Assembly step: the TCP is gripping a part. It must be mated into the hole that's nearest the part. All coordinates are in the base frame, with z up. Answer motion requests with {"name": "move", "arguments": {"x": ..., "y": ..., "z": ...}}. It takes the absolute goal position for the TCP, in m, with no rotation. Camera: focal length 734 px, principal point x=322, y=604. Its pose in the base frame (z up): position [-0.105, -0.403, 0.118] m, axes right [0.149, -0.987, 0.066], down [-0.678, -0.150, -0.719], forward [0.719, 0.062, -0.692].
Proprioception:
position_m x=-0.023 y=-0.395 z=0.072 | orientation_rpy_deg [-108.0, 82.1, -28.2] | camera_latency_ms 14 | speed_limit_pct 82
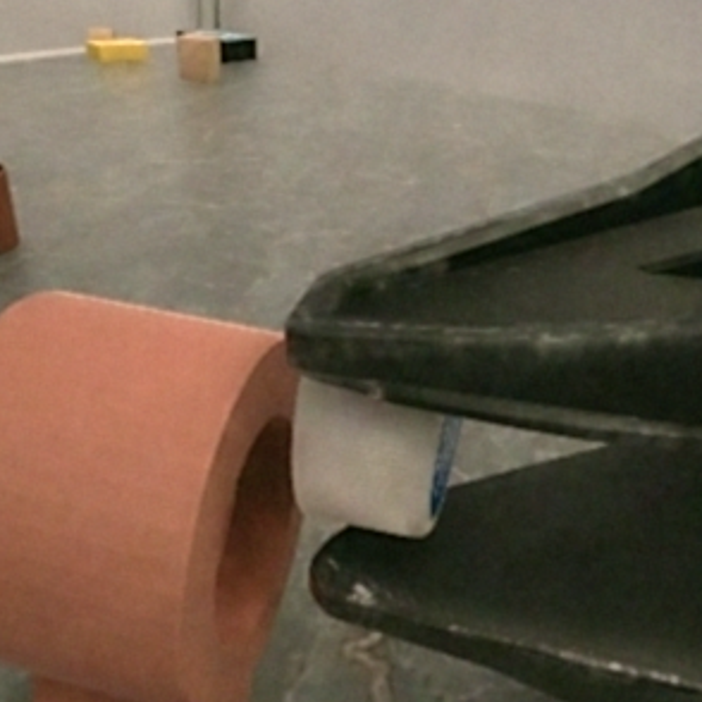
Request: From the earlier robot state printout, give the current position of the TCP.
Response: x=-0.023 y=-0.395 z=0.072

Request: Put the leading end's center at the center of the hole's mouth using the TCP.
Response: {"name": "move", "arguments": {"x": -0.032, "y": -0.388, "z": 0.056}}
